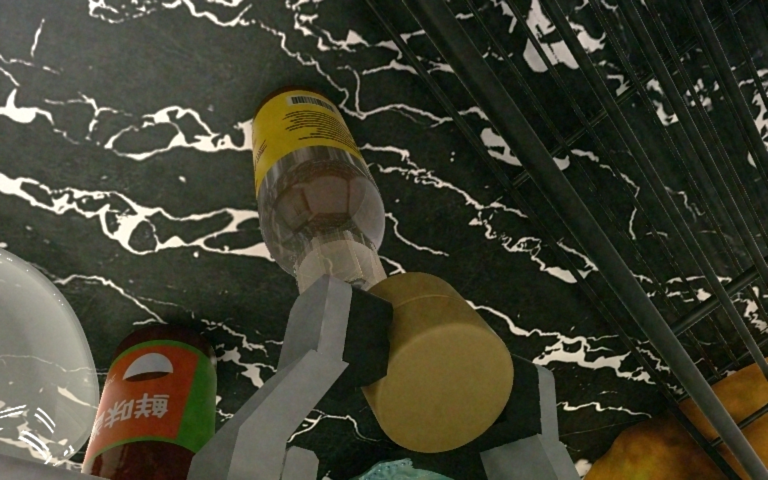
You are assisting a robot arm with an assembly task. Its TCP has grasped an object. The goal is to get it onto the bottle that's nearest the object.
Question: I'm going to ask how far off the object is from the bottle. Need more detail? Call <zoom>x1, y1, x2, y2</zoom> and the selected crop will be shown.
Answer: <zoom>240, 190, 510, 460</zoom>
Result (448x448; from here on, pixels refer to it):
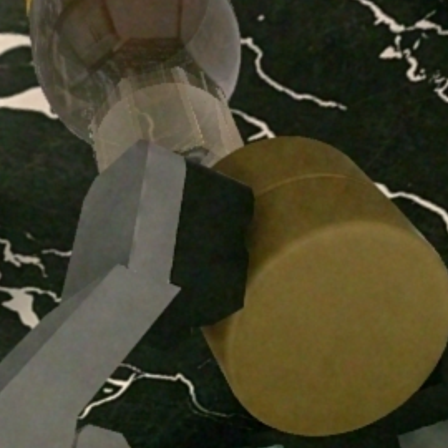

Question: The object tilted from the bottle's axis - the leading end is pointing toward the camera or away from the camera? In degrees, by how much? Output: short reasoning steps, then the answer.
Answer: Leading end at (274, 232)
20 mm back along its center line: (325, 307)
If it were straight, that would be at (312, 328)
The difference has a component of 13.8 px toward the camera
At about 6.11 px/mm, that's 13.8 / 6.11 = 2.3 mm
Its rear end leans asin(2.3 / 20) = 7° that way, so its leading end points away from the camera
Final answer: Away, 7 degrees

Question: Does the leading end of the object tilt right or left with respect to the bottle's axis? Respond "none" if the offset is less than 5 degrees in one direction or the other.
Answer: Left

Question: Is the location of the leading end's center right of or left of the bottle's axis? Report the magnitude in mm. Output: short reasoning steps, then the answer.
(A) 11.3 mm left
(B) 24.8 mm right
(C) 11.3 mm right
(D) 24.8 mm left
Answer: Leading end at (274, 232), bottle at (182, 205)
Gap along the axis ≈ 13.7 mm
Pushed straight on, it lands at (253, 179)
Its miss has a component of 75.1 px right
Scale that way ≈ 6.67 px/mm
Offset = 75.1 / 6.67 = 11.3 mm
Final answer: C
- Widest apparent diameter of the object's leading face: 212 px
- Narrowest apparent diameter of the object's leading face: 178 px
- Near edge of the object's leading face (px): (244, 142)
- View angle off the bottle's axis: 36 degrees
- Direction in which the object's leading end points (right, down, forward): [-0.28, -0.33, 0.90]
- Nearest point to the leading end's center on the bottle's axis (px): (198, 261)
